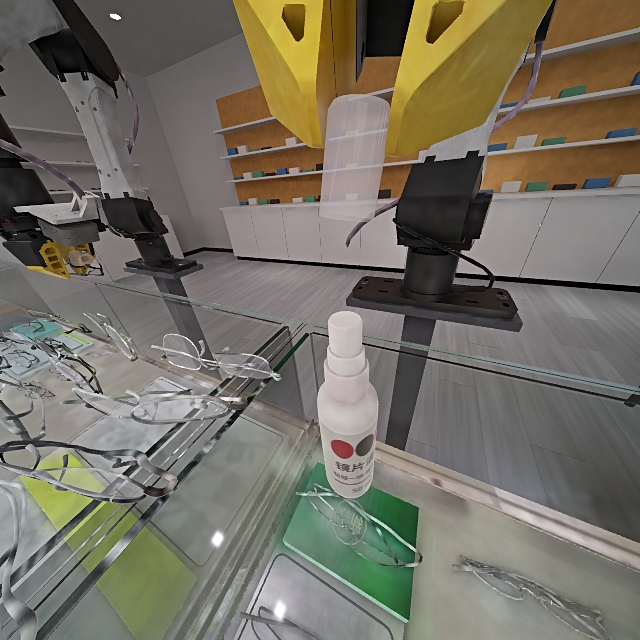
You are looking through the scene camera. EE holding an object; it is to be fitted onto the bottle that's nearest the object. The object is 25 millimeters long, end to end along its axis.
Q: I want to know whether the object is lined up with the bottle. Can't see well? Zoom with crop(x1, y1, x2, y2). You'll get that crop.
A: crop(210, 10, 550, 350)
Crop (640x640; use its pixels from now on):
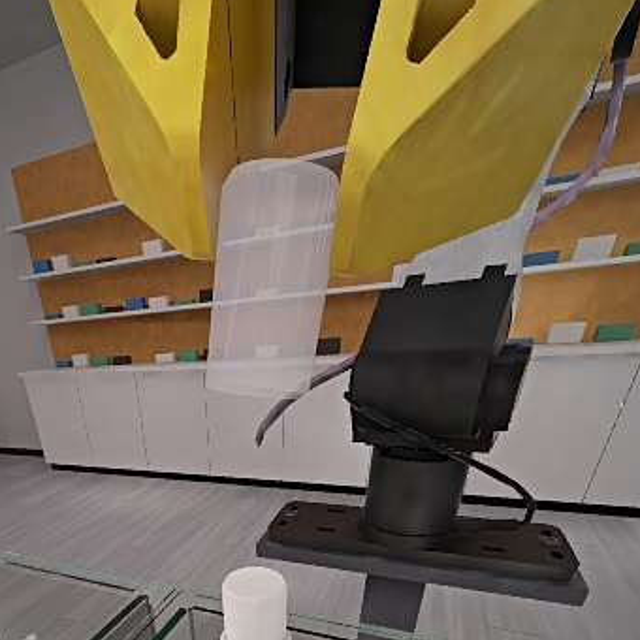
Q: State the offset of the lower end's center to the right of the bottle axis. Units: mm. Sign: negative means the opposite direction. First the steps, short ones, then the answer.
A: Lower end at x=256, y=391, bottle at x=254, y=580
Gap along the axis ≈ 33.4 mm
Pushed straight on, it lands at x=257, y=571
Its miss has a component of 3.1 px to the right
Scale that way ≈ 5.07 px/mm
Offset = 3.1 / 5.07 = 0.6 mm
So: 0.6
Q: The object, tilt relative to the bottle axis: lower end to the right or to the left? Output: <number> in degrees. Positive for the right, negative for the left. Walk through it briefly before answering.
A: Lower end at x=256, y=391
20 mm back along its center line: x=277, y=230
If it were straight, that would be at x=255, y=229
The difference has a component of 22.2 px to the right
At about 7.5 px/mm, that's 22.2 / 7.5 = 3.0 mm
Its rear end leans asin(3.0 / 20) = 9° that way, so its lower end points to the left
So: -9
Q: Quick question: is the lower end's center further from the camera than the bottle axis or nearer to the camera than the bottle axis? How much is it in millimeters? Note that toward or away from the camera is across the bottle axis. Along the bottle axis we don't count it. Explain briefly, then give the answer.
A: Lower end at x=256, y=391, bottle at x=254, y=580
Gap along the axis ≈ 33.4 mm
Pushed straight on, it lands at x=257, y=571
Its miss has a component of 9.3 px further from the camera
Scale that way ≈ 2.57 px/mm
Offset = 9.3 / 2.57 = 3.6 mm
So: Further, 3.6 mm
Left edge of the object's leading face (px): x=205, y=386
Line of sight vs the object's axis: 85 deg
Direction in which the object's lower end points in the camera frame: [-0.08, 0.86, 0.51]
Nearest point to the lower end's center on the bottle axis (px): x=252, y=394
